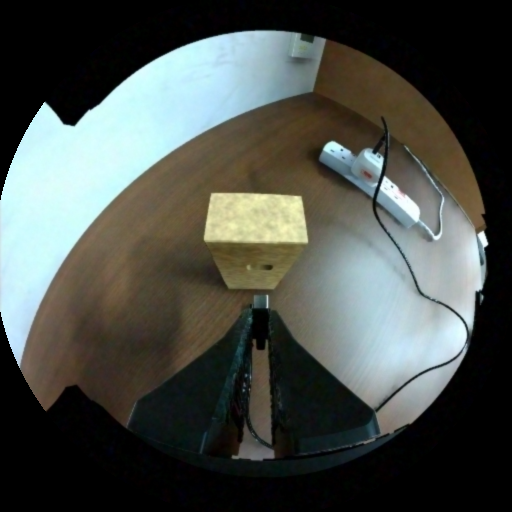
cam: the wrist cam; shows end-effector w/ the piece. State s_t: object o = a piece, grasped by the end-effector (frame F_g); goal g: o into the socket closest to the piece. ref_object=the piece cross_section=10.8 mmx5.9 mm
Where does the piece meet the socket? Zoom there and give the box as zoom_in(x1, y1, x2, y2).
zoom_in(210, 240, 330, 360)
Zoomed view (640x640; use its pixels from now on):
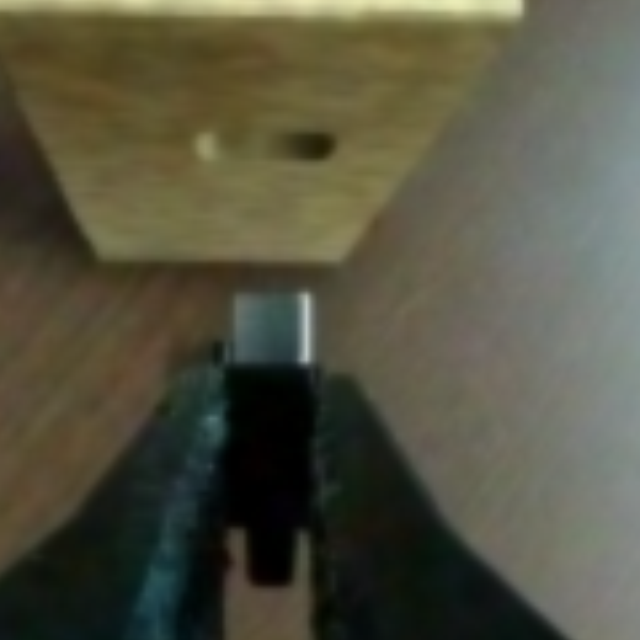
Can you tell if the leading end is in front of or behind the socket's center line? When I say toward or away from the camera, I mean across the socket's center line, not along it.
In front
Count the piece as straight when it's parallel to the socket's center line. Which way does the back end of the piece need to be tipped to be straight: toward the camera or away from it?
The back end needs to be tipped toward the camera.
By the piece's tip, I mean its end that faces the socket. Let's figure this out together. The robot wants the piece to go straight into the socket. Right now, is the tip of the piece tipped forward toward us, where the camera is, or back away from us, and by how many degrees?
Forward toward us, 6 degrees.
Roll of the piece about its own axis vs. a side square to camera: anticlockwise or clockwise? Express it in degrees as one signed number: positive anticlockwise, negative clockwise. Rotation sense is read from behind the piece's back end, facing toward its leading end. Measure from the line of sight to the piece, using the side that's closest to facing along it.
11
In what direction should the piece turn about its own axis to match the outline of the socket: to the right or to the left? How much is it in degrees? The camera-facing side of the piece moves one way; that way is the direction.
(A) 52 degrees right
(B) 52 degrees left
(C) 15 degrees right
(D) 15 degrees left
C
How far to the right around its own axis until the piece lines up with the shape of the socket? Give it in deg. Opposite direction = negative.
15
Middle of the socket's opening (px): x=266, y=147
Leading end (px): x=272, y=294
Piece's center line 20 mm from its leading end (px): x=271, y=479
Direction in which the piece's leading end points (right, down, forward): [0.01, -0.96, 0.27]
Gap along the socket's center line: 17.6 mm
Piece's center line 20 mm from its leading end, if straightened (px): x=272, y=481
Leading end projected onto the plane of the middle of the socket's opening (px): x=271, y=137
